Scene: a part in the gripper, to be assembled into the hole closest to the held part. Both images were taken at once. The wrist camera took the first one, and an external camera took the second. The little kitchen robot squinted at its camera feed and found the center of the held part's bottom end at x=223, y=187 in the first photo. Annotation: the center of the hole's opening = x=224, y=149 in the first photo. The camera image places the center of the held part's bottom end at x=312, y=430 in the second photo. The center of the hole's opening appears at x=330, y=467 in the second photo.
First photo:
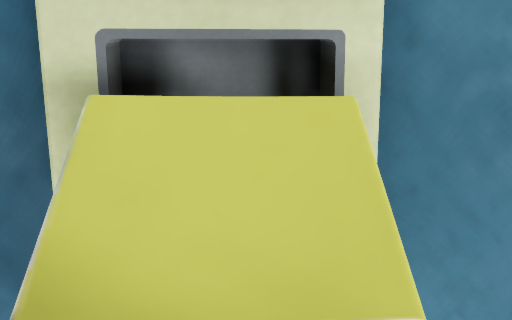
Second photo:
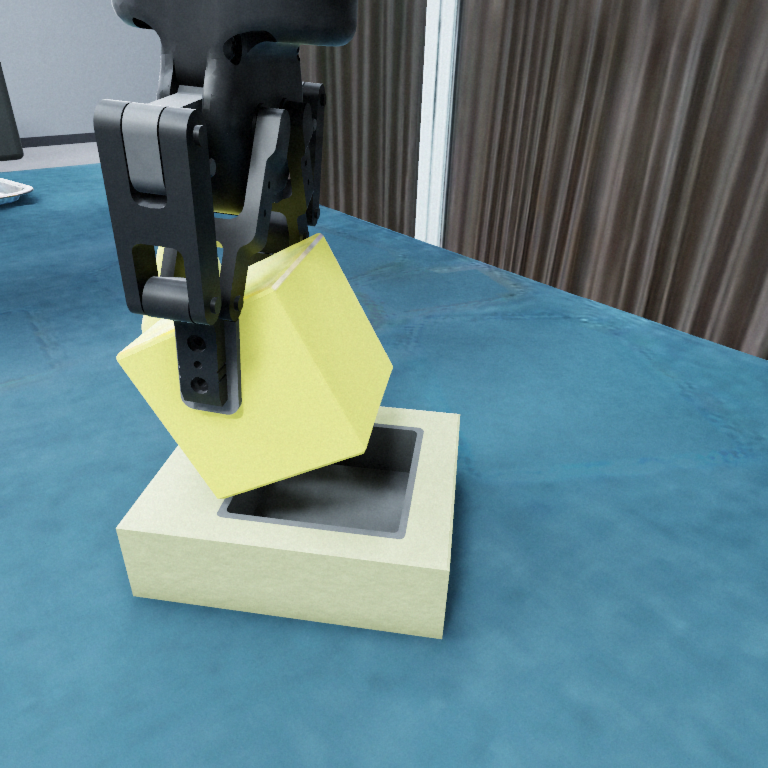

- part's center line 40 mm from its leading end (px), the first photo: x=223, y=299
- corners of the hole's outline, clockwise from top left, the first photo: x=105, y=38, x=336, y=37, x=330, y=248, x=119, y=255
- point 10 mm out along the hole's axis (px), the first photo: x=224, y=156
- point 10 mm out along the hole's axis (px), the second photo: x=329, y=449
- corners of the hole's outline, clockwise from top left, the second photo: x=276, y=416, x=417, y=431, x=399, y=533, x=224, y=512
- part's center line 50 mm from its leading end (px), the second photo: x=254, y=333
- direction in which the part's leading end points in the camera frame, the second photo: [0.43, 0.82, 0.37]
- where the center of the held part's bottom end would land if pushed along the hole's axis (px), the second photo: x=314, y=464
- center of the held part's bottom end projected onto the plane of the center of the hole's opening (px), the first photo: x=222, y=171

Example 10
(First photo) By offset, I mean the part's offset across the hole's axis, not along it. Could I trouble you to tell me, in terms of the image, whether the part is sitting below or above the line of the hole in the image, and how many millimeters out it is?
Below, 7.6 mm

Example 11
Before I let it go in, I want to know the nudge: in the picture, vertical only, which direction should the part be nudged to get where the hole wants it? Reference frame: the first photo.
Up

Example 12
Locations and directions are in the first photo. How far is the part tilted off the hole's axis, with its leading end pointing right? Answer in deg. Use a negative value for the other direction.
1

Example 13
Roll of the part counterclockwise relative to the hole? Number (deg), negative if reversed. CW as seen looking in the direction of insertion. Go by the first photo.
0

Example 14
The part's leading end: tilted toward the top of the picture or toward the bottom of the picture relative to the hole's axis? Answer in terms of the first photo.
up

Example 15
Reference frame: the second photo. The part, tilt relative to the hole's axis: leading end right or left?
right

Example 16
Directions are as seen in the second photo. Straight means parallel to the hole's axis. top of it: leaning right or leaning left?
left
